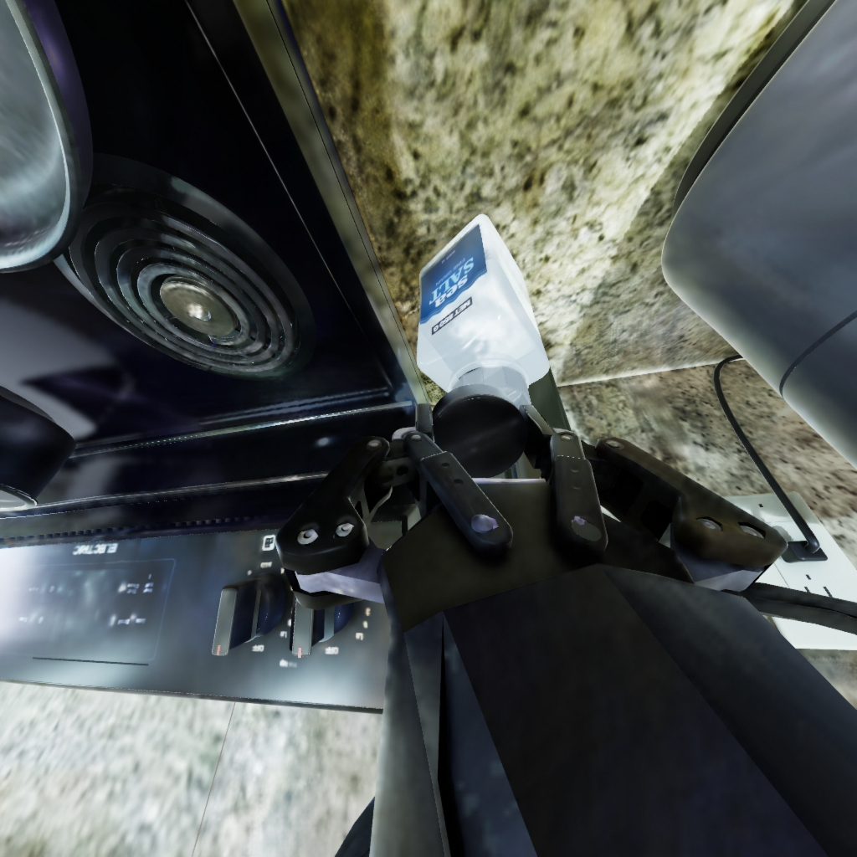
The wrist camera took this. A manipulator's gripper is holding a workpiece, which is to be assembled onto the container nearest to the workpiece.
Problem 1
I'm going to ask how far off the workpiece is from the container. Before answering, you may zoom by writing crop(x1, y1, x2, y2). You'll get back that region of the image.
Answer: crop(350, 330, 590, 570)
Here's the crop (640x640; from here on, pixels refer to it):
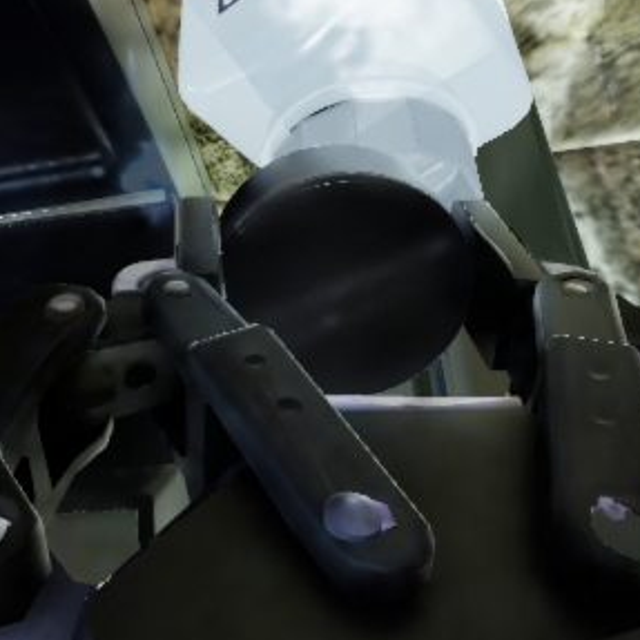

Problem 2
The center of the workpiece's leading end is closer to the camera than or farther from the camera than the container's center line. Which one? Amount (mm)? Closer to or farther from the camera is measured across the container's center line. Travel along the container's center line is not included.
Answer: Closer, 4.9 mm

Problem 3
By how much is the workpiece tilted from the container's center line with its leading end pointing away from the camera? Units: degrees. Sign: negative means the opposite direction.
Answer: +27

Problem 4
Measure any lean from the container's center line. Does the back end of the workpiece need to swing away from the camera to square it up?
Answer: Yes

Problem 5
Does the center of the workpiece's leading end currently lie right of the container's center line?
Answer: No

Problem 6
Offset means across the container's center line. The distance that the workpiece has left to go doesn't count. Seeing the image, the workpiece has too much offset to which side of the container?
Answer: The left

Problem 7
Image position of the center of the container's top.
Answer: x=375, y=217

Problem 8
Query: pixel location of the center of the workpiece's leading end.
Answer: x=329, y=256

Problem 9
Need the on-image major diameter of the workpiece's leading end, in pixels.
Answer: 241 px

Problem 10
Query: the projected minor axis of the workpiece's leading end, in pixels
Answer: 207 px

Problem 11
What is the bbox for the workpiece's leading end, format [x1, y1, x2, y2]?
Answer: [210, 144, 448, 352]

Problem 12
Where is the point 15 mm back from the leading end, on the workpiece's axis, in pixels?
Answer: x=339, y=291

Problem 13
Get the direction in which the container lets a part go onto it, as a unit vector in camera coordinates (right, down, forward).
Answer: [0.00, -0.84, 0.54]

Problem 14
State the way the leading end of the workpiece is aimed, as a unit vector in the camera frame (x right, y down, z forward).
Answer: [-0.01, -0.50, 0.87]

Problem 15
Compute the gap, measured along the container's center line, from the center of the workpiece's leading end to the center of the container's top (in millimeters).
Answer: 12.9 mm

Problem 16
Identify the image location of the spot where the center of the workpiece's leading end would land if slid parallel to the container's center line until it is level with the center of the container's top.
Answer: x=324, y=212

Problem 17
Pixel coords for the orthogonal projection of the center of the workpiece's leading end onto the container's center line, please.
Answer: x=382, y=261
